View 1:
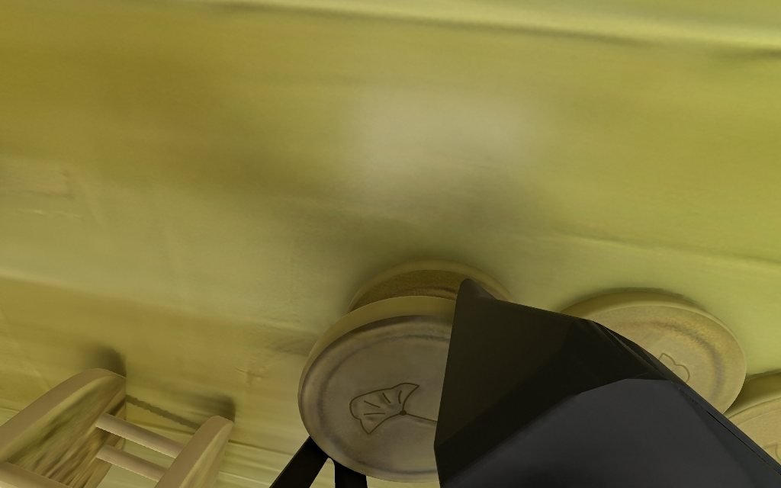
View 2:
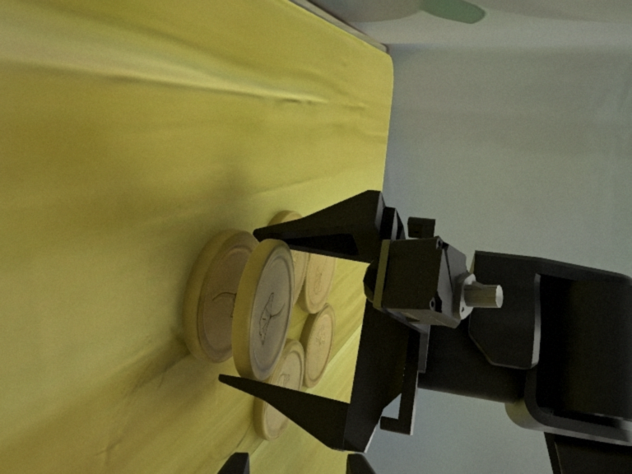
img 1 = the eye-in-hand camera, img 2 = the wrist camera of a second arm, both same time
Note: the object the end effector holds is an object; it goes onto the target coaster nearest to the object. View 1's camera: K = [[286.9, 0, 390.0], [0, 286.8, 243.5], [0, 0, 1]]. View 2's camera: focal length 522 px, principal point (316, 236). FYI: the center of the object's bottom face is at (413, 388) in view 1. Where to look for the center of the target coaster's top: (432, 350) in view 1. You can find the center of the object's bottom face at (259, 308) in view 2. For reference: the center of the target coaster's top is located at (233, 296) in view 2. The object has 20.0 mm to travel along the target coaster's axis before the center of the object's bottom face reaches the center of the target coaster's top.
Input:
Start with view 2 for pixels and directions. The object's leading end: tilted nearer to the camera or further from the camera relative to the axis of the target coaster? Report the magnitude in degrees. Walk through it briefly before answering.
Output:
Leading end at (259, 308)
10 mm back along its center line: (275, 310)
If it were straight, that would be at (275, 311)
The difference has a component of 0.7 px further from the camera
At about 0.68 px/mm, that's 0.7 / 0.68 = 1.0 mm
Its back end leans asin(1.0 / 10) = 6° that way, so its leading end points nearer to the camera
Answer: 6° nearer
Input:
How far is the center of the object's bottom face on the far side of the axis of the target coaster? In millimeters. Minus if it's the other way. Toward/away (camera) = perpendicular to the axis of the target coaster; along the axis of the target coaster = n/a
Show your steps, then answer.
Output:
View 2: leading end at (259, 308), target coaster at (233, 296)
View 1: leading end at (413, 388), target coaster at (432, 350)
Let g be the gap along the axis, d the offset away from view 2's camera, and s the offset downward in view 2
s ≈ 3.4 mm
In view 2 it looks 15.2 mm out along the axis: 0.89 g + 0.46 d = 15.2
In view 1 it looks -6.6 mm across the axis (right is positive): 0.84 d - 0.54 s = -6.6
Solving: g = 20.0 mm, d = -5.7 mm
Answer: -5.7
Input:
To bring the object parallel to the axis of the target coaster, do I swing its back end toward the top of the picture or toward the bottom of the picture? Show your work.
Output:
Leading end at (259, 308)
10 mm back along its center line: (275, 310)
If it were straight, that would be at (275, 311)
The difference has a component of 1.2 px toward the top of the picture
At about 1.81 px/mm, that's 1.2 / 1.81 = 0.7 mm
Its back end leans asin(0.7 / 10) = 4° that way, so its leading end points toward the bottom of the picture
Answer: Down
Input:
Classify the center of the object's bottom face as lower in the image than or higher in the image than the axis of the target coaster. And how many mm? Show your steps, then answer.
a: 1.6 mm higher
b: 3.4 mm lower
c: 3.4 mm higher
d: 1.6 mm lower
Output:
Leading end at (259, 308), target coaster at (233, 296)
Gap along the axis ≈ 20.0 mm
Pushed straight on, it lands at (228, 301)
Its miss has a component of 5.9 px toward the bottom of the picture
Scale that way ≈ 1.74 px/mm
Offset = 5.9 / 1.74 = 3.4 mm
Answer: b
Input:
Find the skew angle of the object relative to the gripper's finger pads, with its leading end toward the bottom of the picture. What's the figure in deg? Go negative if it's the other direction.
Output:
0
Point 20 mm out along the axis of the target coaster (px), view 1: (432, 389)
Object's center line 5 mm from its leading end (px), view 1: (414, 400)
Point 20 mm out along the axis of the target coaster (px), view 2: (264, 303)
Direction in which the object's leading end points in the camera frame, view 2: [-0.97, -0.11, 0.23]
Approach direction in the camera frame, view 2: [-0.93, -0.15, 0.34]
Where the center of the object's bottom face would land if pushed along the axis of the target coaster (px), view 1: (416, 349)
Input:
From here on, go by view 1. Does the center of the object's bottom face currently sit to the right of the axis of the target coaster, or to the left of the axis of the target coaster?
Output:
Left
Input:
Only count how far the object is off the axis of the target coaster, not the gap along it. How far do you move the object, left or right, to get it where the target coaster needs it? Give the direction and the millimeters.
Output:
6.6 mm right
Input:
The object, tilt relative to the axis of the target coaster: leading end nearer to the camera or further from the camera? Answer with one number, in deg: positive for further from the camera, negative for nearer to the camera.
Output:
0
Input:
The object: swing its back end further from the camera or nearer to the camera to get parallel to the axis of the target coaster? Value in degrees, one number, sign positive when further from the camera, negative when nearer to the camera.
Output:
0
